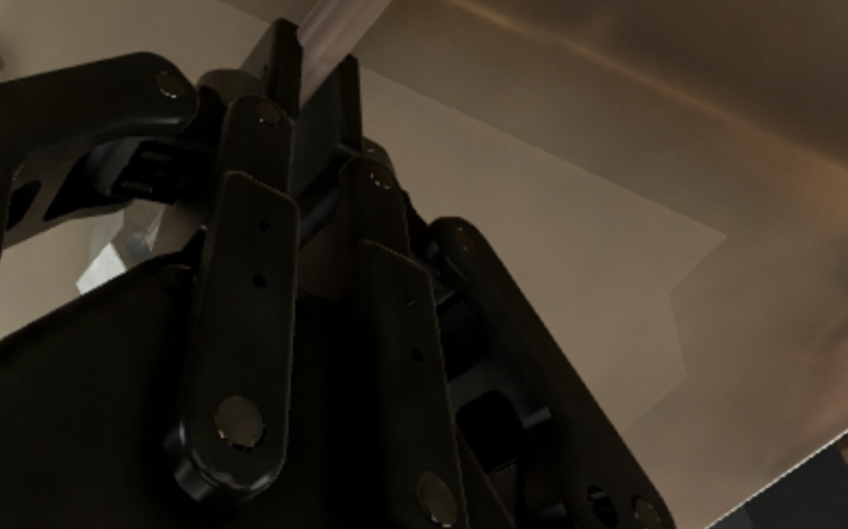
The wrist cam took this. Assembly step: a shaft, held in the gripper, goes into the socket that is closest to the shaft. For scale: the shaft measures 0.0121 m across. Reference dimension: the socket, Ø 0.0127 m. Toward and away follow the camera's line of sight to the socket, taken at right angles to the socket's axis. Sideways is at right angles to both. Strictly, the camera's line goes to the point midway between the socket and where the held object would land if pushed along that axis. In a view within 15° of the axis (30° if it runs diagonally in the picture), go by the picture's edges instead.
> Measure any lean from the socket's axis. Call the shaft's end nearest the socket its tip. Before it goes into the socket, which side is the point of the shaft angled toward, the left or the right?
It's angled toward the right.
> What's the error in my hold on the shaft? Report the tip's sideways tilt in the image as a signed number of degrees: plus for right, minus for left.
3°
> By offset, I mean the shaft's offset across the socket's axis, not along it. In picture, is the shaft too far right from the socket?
Yes
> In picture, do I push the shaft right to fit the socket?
No
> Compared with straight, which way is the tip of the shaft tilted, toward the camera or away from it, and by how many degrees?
Away from the camera, 2°
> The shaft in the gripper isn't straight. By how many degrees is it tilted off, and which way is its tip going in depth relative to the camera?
2°, tip away from the camera
